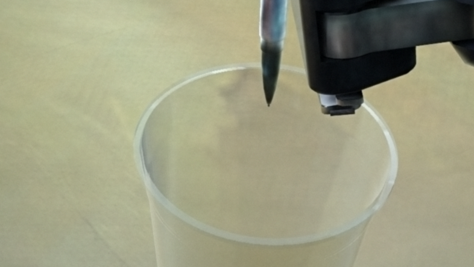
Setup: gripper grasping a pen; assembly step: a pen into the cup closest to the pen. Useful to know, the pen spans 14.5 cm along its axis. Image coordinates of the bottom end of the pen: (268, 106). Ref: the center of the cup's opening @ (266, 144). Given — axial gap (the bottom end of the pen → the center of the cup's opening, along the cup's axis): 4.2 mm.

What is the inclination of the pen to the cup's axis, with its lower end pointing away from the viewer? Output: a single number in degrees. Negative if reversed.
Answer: -3
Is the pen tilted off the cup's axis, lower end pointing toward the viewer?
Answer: yes
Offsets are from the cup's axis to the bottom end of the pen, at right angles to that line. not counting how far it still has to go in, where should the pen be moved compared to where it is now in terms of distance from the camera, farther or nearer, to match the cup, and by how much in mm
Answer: nearer, 15 mm
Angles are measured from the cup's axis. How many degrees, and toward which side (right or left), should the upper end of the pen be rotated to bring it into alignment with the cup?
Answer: 2° to the right
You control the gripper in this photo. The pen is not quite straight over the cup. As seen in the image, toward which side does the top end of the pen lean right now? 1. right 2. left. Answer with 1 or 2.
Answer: 2
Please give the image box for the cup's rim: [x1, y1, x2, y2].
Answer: [142, 67, 389, 238]
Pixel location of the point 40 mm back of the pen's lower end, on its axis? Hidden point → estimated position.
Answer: (274, 10)
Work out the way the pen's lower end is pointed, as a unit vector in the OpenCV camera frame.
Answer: [-0.03, 0.79, 0.61]
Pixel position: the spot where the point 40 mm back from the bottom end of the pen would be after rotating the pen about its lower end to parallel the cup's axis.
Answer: (278, 13)
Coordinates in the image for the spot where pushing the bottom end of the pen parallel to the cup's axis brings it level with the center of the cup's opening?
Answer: (267, 114)
